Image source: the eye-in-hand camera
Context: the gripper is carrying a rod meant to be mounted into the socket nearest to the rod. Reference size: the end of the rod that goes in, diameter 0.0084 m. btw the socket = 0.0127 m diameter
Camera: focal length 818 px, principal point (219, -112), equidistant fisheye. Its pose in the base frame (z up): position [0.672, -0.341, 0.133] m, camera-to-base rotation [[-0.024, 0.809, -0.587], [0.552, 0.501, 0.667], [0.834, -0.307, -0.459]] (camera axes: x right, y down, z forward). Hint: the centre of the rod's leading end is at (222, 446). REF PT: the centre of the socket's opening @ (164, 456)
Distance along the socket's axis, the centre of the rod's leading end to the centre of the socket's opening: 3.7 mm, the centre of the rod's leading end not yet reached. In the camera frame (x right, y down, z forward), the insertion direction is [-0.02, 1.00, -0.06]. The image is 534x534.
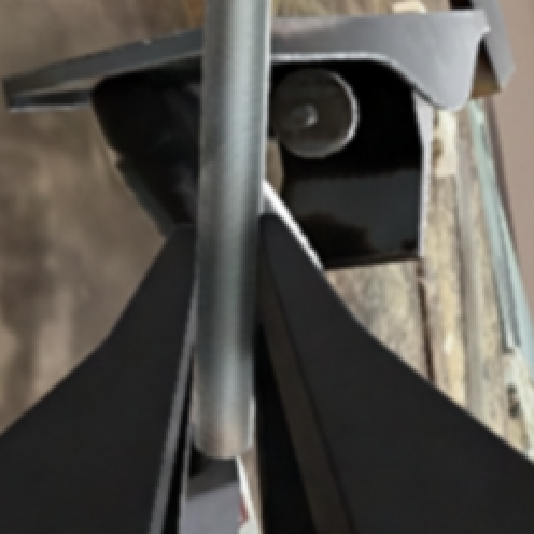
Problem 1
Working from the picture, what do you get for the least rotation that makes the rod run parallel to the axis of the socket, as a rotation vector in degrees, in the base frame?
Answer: [0, -1, 0]

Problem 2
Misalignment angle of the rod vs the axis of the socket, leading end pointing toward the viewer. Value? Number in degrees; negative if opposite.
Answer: -0.1

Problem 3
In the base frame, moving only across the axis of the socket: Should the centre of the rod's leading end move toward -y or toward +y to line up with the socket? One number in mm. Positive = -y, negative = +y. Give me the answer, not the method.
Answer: 3.6

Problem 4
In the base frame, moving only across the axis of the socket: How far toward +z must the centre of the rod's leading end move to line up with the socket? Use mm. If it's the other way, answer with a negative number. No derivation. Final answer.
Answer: -8.0

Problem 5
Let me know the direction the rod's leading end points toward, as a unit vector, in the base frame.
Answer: [0.84, 0.44, -0.31]

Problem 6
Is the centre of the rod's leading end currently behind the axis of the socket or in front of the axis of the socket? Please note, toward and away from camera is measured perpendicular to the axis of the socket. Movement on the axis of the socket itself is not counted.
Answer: In front

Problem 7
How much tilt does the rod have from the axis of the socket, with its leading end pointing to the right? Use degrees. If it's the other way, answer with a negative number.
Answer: -0.9

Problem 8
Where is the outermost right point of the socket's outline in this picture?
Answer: (206, 457)

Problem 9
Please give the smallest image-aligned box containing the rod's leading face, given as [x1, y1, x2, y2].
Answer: [193, 431, 250, 462]

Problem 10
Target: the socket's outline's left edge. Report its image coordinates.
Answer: (121, 455)

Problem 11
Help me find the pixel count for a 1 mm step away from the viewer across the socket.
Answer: 3.7

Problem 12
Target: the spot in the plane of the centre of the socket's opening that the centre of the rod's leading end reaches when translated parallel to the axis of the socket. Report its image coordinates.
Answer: (222, 464)

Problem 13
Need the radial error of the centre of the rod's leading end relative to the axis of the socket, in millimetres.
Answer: 8.8
